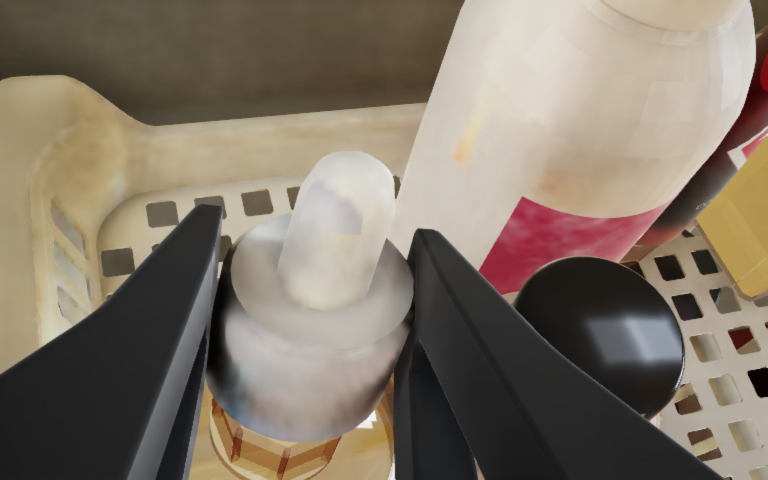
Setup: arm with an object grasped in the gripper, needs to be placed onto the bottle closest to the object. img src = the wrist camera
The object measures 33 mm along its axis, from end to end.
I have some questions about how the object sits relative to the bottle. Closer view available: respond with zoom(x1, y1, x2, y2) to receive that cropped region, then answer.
zoom(130, 10, 600, 480)
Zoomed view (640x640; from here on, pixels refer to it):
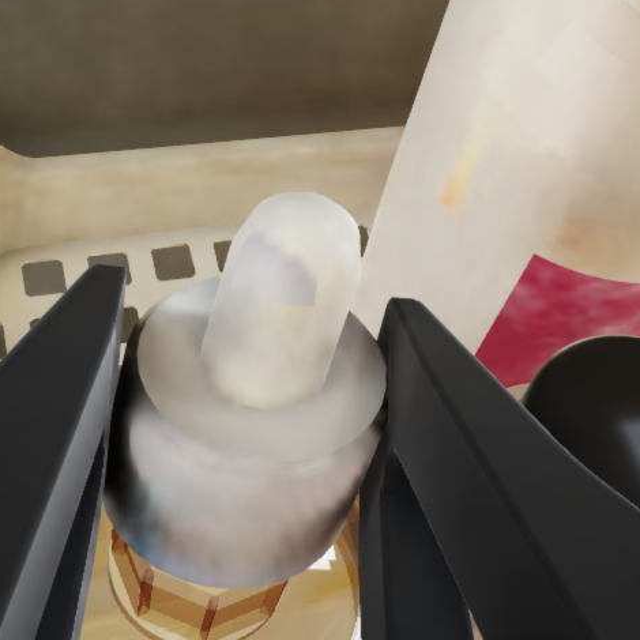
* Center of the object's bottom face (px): [227, 477]
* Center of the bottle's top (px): [214, 510]
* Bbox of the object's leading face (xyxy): [98, 382, 351, 589]
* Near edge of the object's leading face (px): [200, 585]
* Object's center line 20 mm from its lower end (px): [257, 337]
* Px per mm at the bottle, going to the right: 10.0
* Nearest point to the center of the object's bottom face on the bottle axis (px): [219, 490]
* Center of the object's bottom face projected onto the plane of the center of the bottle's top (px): [222, 498]
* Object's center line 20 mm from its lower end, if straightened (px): [251, 387]
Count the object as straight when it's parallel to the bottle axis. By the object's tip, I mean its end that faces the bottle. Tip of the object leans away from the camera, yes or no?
No
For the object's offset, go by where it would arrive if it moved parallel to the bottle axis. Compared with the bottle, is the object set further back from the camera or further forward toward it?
Further back
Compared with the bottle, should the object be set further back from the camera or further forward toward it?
Further forward
